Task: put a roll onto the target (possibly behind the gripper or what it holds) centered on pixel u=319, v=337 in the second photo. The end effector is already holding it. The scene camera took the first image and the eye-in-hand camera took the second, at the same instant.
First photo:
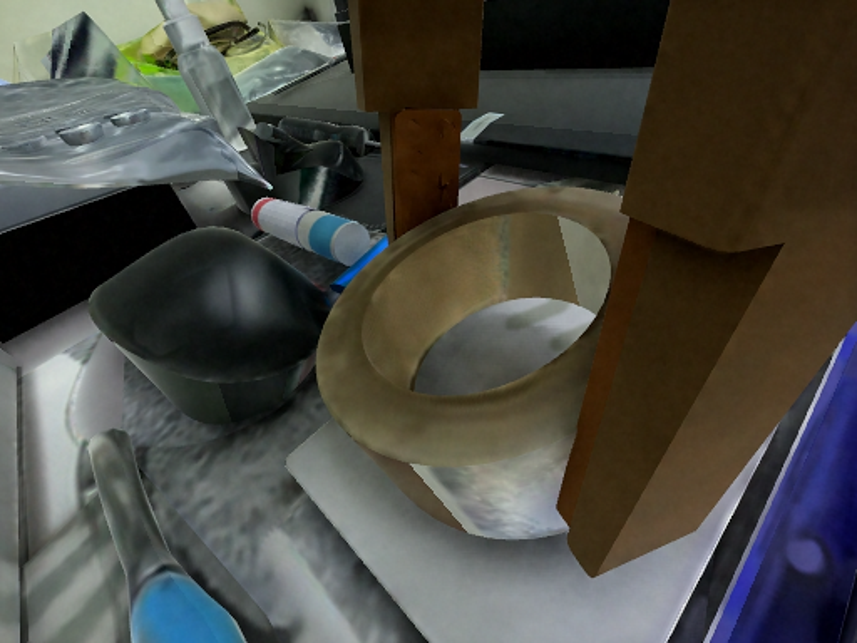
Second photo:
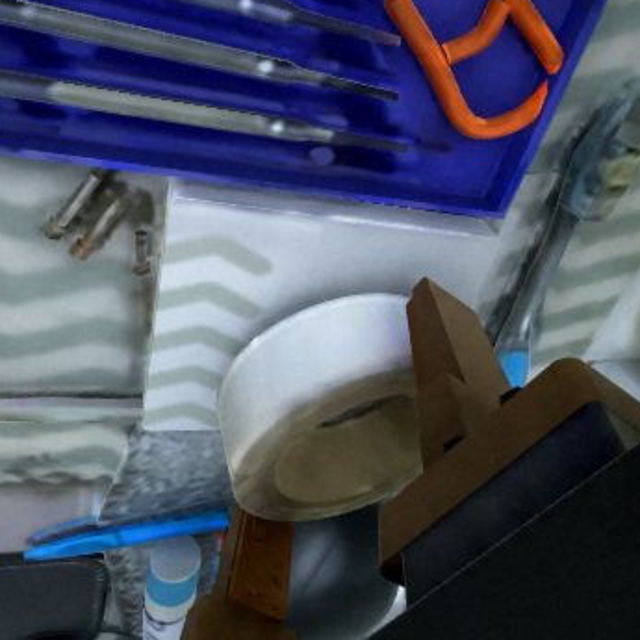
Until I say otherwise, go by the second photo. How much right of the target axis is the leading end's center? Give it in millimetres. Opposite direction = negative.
0.4
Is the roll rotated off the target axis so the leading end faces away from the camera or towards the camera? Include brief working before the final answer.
If it were straight, the roll would be seen about 47° from end-on
It's seen about 57° from end-on
Its rear end leans 57 - 47 = 10° away from the camera, so its leading end points towards the camera
=> Towards
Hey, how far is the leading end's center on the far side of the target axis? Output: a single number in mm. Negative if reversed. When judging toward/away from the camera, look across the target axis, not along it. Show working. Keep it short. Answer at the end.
The second photo: leading end at x=334, y=378, target at x=319, y=337
The first photo: leading end at x=510, y=372, target at x=530, y=412
Let g be the gap along the axis, d the offset away from the second photo's camera, and s the offset to the right in the second photo
s ≈ 0.4 mm
In the second photo it looks 9.8 mm out along the axis: 0.68 g + 0.73 d = 9.8
In the first photo it looks -2.6 mm across the axis (right is positive): -0.97 d - 0.23 s = -2.6
Solving: g = 11.6 mm, d = 2.6 mm
=> 2.6
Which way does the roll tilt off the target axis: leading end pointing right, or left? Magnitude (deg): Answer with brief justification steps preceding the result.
Leading end at x=334, y=378
10 mm back along its center line: x=349, y=415
If it were straight, that would be at x=345, y=411
The difference has a component of 2.4 px right
At about 4.7 px/mm, that's 2.4 / 4.7 = 0.5 mm
Its rear end leans asin(0.5 / 10) = 3° that way, so its leading end points left
=> 3° left
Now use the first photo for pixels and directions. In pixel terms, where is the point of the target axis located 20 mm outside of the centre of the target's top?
x=521, y=336
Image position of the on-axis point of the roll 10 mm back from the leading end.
x=492, y=332
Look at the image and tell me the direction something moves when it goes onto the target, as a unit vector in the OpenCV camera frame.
[0.22, 0.73, 0.64]
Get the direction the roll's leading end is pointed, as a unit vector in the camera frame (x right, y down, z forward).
[0.39, 0.69, 0.61]
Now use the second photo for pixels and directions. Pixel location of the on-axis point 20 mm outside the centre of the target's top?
x=339, y=399
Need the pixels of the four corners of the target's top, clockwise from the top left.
x=168, y=195, x=505, y=238, x=416, y=428, x=139, y=433
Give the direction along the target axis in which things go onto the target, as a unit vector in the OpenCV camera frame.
[-0.26, -0.56, 0.79]
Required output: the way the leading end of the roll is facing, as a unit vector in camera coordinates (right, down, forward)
[-0.33, -0.66, 0.67]
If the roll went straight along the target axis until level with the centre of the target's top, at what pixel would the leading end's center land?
x=323, y=344
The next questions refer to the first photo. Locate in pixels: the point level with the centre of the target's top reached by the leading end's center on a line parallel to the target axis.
x=516, y=412
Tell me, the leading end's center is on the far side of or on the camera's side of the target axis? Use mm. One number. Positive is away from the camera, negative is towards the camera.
0.3
